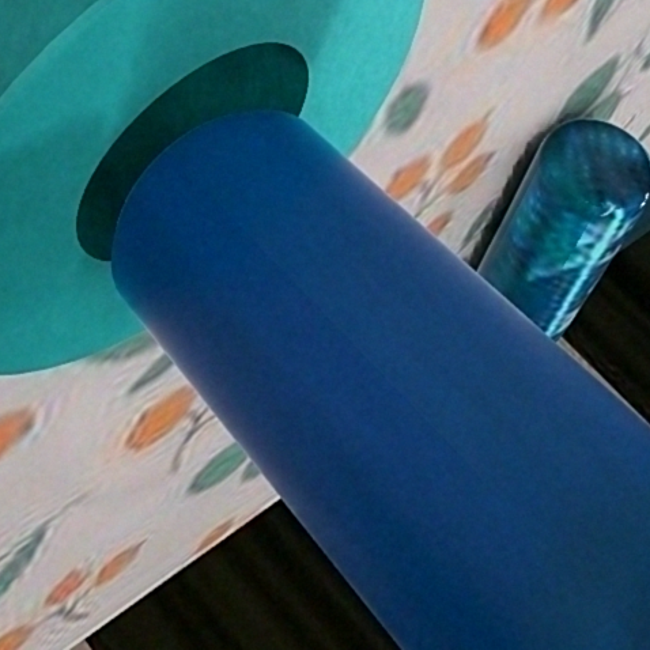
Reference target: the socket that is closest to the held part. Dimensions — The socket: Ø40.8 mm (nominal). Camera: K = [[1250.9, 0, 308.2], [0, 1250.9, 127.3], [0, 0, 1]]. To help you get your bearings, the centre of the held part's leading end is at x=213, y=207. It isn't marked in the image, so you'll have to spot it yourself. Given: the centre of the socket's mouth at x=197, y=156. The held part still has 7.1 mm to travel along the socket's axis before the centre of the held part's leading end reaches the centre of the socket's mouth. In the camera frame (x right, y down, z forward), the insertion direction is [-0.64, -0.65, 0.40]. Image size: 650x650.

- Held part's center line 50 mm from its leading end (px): x=446, y=453
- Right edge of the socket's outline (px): x=305, y=59
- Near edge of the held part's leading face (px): x=157, y=148
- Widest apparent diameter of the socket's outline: 293 px
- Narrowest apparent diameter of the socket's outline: 127 px
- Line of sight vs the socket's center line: 64°
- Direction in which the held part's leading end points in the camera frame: [-0.58, -0.52, 0.63]
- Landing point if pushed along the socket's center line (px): x=182, y=173
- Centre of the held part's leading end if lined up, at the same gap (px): x=229, y=190
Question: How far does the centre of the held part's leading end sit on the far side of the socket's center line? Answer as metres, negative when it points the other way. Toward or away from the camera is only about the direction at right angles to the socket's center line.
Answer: 0.0010
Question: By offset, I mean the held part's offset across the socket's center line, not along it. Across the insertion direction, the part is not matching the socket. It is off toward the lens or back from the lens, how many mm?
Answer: Back from the lens, 1.0 mm.
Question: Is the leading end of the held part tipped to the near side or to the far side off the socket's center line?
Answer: Far side
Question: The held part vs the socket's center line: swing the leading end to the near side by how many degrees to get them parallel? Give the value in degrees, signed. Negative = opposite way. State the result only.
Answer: 16
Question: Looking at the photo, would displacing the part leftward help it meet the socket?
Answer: No
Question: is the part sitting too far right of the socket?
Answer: no
